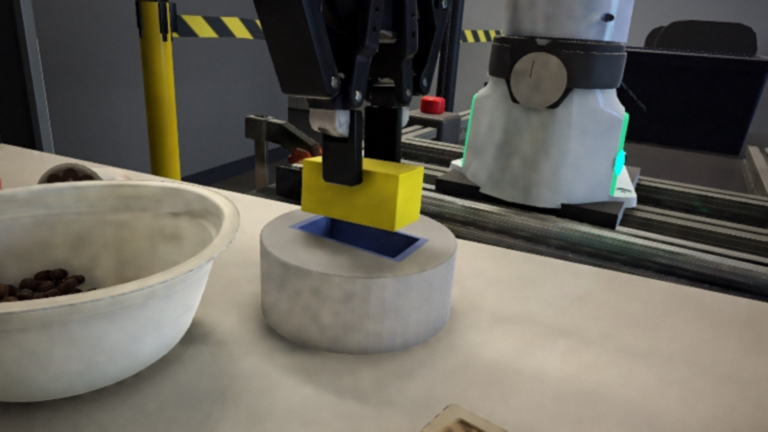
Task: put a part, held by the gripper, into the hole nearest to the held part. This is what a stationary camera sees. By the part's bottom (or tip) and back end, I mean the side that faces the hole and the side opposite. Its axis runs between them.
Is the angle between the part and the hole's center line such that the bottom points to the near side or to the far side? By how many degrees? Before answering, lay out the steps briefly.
If it were straight, the part would be seen about 70° from end-on
It's seen about 75° from end-on
Its back end leans 75 - 70 = 5° to the far side, so its bottom points to the near side
Final answer: 5 degrees to the near side
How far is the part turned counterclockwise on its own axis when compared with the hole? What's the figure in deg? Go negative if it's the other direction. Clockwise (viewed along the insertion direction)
-1
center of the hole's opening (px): (359, 233)
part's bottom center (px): (360, 215)
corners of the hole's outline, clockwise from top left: (296, 227), (331, 213), (423, 239), (392, 258)
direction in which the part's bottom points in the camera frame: [-0.05, 0.97, 0.25]
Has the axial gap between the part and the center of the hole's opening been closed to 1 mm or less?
no
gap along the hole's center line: 10.4 mm
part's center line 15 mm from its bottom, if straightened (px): (362, 189)
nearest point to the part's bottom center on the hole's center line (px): (360, 215)
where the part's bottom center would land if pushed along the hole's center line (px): (359, 233)
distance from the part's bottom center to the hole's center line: 0.2 mm
